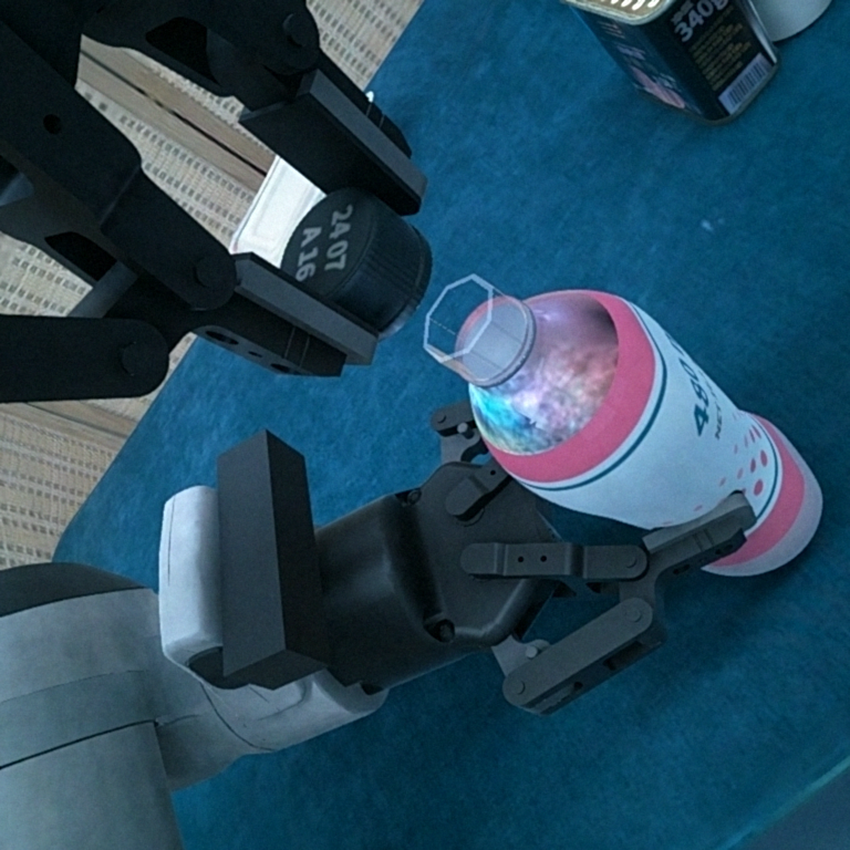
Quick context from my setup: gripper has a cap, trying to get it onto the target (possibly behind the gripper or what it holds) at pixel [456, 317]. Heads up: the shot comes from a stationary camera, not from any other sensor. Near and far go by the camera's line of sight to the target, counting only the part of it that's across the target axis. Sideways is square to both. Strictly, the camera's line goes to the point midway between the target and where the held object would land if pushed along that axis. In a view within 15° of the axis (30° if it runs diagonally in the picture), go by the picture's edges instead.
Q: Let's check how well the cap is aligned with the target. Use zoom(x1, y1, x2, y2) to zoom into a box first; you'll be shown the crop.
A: zoom(180, 100, 530, 450)
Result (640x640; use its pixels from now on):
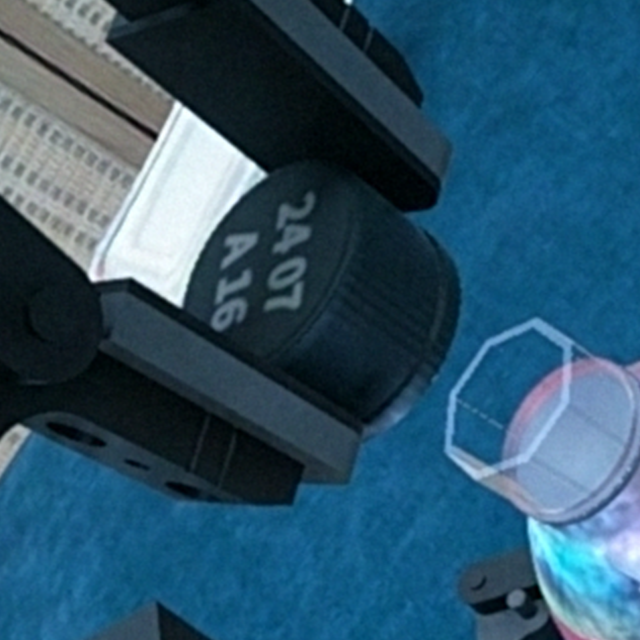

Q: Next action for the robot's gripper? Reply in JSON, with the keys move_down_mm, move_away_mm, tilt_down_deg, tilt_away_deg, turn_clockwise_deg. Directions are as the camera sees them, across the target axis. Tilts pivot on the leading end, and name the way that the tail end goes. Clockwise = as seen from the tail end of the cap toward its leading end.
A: {"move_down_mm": -3.5, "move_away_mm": 7.0, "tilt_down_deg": 3, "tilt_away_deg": 6, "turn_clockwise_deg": 0}

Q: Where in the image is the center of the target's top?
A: (505, 398)

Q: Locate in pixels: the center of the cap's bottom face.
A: (365, 340)

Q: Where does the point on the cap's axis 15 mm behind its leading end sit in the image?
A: (283, 282)

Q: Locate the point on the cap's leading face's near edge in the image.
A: (432, 385)

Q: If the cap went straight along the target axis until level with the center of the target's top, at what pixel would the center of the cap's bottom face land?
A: (518, 435)

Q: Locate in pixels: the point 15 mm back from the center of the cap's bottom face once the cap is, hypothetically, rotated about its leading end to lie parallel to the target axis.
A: (274, 284)

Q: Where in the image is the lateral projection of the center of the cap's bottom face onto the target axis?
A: (355, 301)

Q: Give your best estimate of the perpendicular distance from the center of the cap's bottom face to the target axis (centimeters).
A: 0.8 cm
